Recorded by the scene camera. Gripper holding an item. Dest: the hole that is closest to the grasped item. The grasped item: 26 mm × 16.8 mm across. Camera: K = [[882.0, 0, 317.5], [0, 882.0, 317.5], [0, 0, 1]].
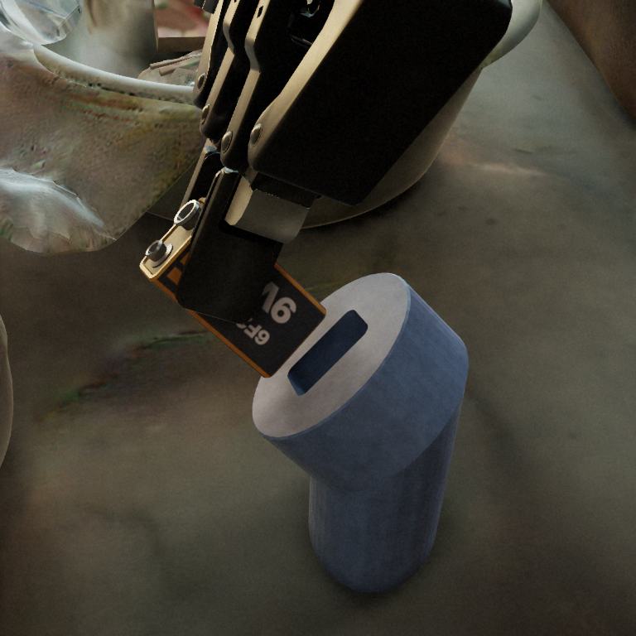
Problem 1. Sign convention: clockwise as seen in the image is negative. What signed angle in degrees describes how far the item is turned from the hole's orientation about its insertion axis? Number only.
7

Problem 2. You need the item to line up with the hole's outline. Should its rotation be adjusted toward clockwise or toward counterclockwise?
It should be adjusted toward clockwise.

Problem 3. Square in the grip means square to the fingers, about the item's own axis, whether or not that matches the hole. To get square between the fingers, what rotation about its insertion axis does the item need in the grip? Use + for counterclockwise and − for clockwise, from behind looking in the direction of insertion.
-8°

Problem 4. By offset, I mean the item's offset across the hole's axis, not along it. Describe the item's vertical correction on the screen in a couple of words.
Move it up

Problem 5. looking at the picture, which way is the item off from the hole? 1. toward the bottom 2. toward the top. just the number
1

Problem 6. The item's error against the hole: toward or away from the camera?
Away

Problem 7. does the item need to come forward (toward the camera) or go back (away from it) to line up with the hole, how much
forward, 5.0 mm

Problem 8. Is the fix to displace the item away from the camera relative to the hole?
No

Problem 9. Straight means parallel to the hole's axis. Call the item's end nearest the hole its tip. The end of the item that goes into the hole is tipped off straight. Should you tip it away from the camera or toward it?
toward
